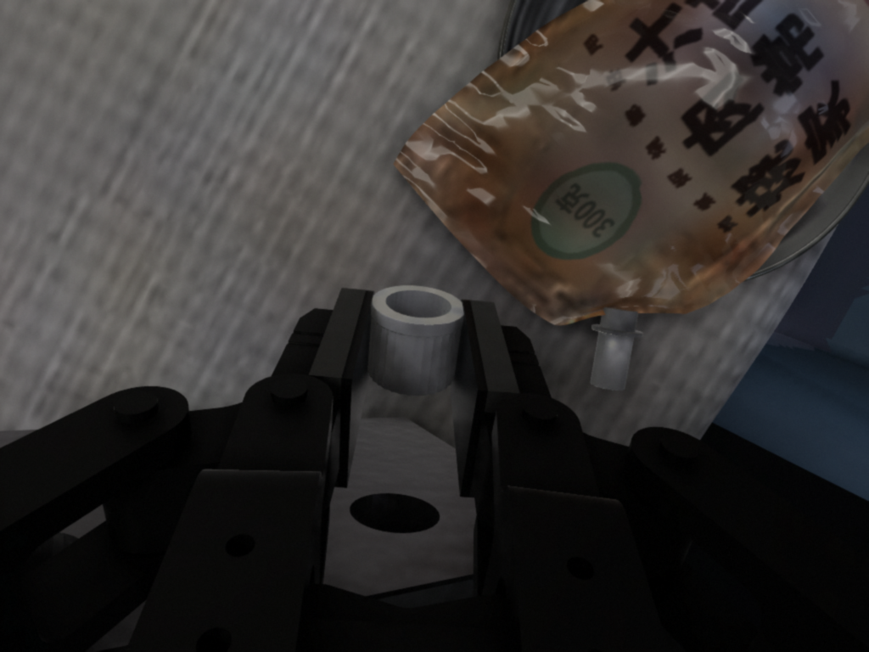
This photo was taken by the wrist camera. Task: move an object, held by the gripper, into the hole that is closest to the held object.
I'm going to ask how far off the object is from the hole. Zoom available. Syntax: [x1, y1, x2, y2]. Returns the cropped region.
[230, 240, 560, 570]
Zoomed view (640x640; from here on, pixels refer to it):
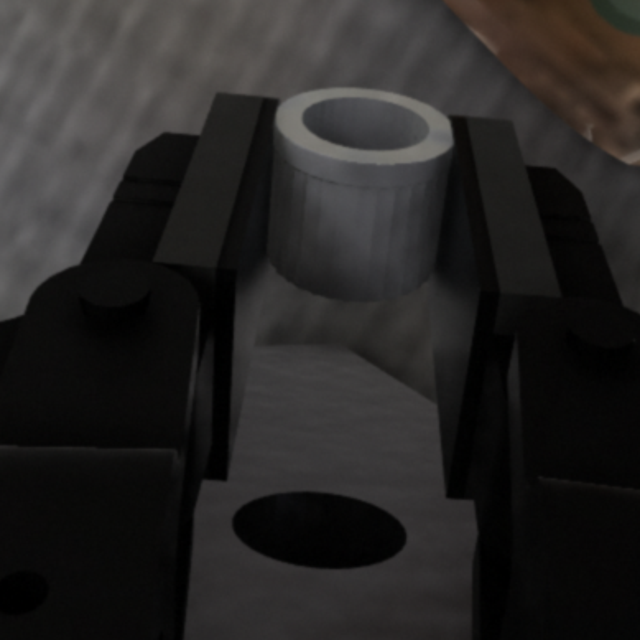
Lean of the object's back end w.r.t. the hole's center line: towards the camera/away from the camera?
towards
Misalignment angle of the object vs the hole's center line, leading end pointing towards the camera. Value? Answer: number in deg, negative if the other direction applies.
-20
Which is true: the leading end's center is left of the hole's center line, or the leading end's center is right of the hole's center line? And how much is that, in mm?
0 mm
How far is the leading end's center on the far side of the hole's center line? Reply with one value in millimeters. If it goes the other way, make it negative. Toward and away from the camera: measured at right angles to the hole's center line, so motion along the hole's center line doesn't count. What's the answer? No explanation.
0
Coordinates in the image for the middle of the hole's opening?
[319, 527]
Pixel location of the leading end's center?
[350, 258]
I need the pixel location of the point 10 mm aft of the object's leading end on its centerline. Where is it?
[359, 178]
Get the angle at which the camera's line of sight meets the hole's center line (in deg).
66
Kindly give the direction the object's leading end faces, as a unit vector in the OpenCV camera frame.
[-0.11, 0.89, 0.44]
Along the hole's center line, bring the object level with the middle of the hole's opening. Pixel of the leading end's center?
[320, 527]
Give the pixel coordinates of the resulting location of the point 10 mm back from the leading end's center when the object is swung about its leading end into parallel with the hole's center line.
[360, 169]
